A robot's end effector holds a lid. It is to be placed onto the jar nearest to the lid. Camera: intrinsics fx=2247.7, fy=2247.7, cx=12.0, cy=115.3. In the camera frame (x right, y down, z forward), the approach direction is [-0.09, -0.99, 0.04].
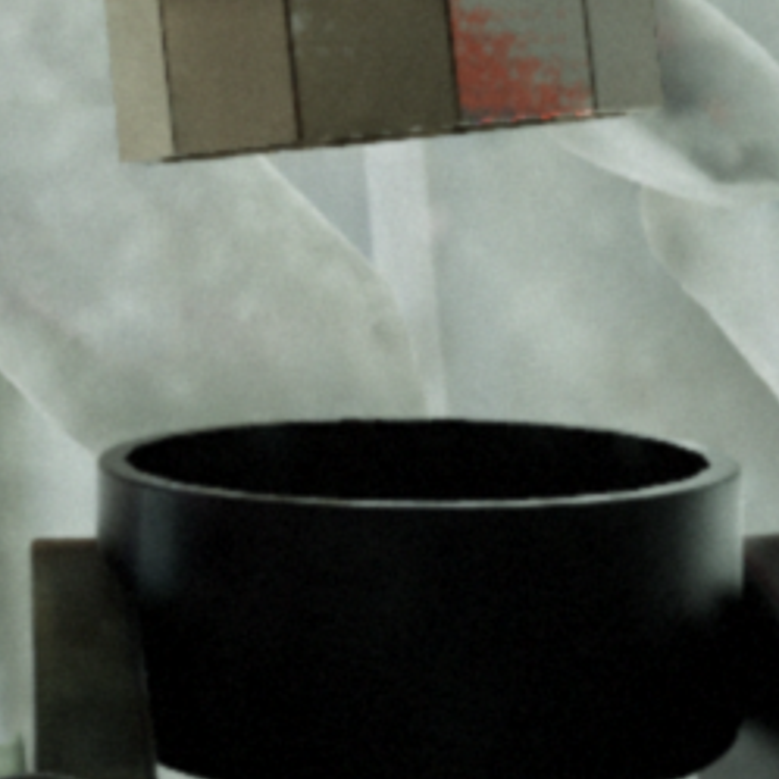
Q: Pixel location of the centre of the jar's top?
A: (389, 139)

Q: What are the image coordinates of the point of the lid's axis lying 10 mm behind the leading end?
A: (413, 597)

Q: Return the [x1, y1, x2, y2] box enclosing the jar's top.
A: [125, 112, 662, 164]

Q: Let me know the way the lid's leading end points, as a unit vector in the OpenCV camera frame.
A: [-0.02, -1.00, 0.01]

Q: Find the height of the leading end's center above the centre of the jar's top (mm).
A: 22.5 mm

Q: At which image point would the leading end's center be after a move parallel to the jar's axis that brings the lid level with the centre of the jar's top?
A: (379, 140)

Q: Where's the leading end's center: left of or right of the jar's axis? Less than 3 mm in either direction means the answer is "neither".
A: neither

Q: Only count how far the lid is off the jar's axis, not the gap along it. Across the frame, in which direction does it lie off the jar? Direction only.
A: left

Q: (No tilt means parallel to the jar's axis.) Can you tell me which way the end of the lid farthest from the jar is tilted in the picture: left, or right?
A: Left

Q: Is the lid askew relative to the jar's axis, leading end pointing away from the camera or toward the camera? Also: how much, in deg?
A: Toward, 1°

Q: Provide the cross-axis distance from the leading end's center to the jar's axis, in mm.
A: 3.0 mm
